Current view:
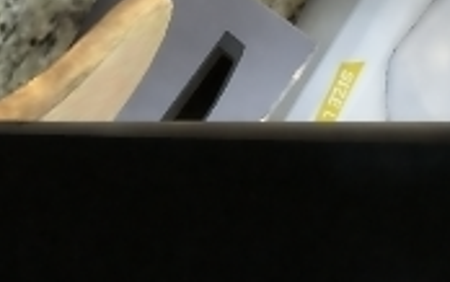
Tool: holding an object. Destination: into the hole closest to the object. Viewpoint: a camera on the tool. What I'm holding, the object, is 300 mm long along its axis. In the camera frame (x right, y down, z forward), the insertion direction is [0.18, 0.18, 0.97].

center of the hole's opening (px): (179,125)
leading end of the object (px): (119,95)
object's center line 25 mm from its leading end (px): (94,104)
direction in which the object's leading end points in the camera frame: [0.30, 0.05, 0.95]
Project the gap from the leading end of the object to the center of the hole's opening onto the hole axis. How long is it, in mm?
Unclear when looking along the axis: about 177 to 235 mm. A side view would settle it.
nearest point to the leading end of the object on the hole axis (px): (119,90)
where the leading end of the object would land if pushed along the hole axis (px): (179,128)
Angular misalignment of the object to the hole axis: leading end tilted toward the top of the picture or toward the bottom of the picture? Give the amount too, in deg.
8° up
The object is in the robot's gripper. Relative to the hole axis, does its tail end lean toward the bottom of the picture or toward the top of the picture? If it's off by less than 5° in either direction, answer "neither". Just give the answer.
down
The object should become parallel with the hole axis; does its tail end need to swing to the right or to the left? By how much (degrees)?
7° right
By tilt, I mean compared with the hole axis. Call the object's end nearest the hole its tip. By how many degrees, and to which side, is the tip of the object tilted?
7° to the right
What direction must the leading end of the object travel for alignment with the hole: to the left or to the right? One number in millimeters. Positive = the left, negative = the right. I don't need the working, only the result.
-0.1
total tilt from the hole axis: 10°
